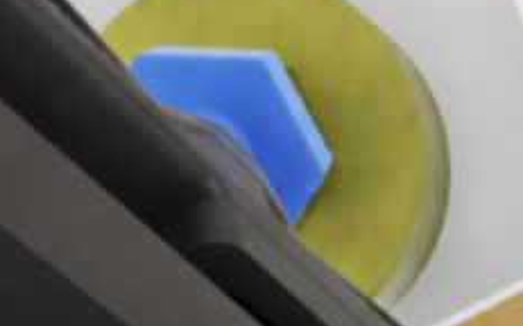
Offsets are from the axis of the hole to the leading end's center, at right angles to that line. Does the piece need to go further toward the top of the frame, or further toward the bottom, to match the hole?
Further toward the bottom
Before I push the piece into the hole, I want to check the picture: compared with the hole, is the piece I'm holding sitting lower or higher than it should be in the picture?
higher
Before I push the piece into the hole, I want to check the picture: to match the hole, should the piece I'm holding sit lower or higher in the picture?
lower
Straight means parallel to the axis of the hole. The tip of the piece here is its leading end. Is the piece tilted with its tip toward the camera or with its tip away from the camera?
It's tilted 13° with its tip away from the camera.
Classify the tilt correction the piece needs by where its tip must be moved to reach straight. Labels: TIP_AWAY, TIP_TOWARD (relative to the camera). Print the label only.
TIP_TOWARD
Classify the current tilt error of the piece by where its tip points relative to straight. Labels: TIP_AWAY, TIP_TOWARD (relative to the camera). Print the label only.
TIP_AWAY
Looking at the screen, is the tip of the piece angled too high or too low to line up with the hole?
Too high
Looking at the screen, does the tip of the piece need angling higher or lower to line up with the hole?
Lower
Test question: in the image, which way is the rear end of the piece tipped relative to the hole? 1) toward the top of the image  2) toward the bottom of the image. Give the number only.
2
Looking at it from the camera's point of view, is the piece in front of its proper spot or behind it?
front
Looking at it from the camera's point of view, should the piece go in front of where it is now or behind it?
behind
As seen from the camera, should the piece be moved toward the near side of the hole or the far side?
far
